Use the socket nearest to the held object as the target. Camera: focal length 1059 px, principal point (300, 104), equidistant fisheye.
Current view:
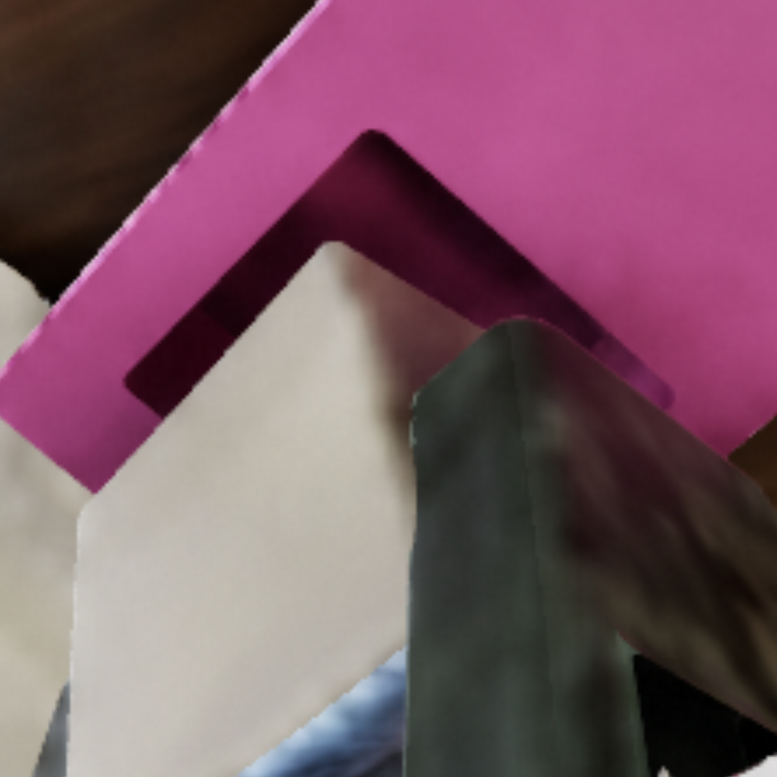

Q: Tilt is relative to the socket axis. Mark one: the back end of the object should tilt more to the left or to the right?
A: left
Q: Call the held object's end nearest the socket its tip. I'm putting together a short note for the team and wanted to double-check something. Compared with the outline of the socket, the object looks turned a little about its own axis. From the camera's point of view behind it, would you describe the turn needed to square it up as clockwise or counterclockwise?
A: Clockwise
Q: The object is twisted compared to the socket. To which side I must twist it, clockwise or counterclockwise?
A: Clockwise
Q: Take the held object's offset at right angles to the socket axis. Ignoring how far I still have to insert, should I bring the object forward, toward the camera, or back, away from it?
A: I should bring it forward.
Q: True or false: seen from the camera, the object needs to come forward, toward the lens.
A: True
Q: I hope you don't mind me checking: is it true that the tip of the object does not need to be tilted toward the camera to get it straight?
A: Yes
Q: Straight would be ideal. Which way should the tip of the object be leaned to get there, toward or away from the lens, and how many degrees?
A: Away from the lens, 6°
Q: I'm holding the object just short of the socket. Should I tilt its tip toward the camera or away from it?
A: Away from the camera.
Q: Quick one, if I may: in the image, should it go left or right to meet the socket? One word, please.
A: right
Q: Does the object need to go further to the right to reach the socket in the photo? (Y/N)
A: Y
